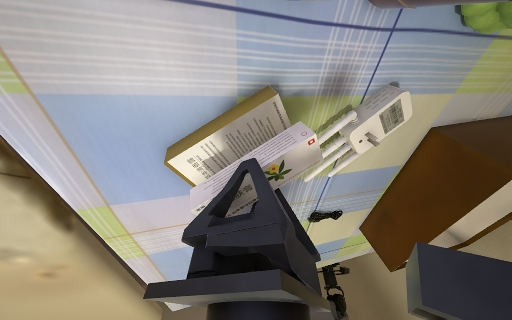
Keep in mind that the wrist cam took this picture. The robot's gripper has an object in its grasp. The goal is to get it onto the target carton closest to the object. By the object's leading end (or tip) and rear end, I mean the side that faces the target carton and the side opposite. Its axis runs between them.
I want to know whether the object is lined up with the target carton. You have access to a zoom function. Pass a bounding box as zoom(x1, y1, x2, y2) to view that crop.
zoom(70, 0, 370, 300)
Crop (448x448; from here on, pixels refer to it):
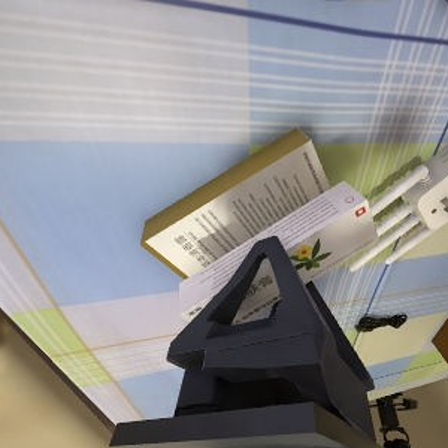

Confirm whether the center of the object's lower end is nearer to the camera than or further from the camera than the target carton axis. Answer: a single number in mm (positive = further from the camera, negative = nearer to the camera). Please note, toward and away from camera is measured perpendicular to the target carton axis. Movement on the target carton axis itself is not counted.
5

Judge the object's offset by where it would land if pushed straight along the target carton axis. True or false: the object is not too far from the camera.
False

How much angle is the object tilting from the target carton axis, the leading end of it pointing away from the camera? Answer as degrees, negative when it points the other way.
1.2

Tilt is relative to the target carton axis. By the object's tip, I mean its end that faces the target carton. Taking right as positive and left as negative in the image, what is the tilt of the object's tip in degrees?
-3.0°

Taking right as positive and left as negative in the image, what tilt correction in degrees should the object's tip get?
3.0°

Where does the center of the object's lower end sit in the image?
(271, 249)

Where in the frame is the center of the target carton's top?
(244, 223)

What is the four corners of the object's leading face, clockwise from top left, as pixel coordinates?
(178, 283), (343, 180), (357, 218), (211, 308)

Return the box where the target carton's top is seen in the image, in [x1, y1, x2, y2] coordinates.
[138, 139, 337, 287]

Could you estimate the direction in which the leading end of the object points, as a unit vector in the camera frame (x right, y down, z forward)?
[-0.30, -0.57, 0.77]

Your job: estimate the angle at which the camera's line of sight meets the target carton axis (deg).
35.1°

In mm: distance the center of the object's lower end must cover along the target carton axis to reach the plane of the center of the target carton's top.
33 mm

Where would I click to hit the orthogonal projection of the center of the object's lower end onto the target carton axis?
(252, 250)

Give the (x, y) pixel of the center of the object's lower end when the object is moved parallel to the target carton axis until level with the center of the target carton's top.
(261, 223)
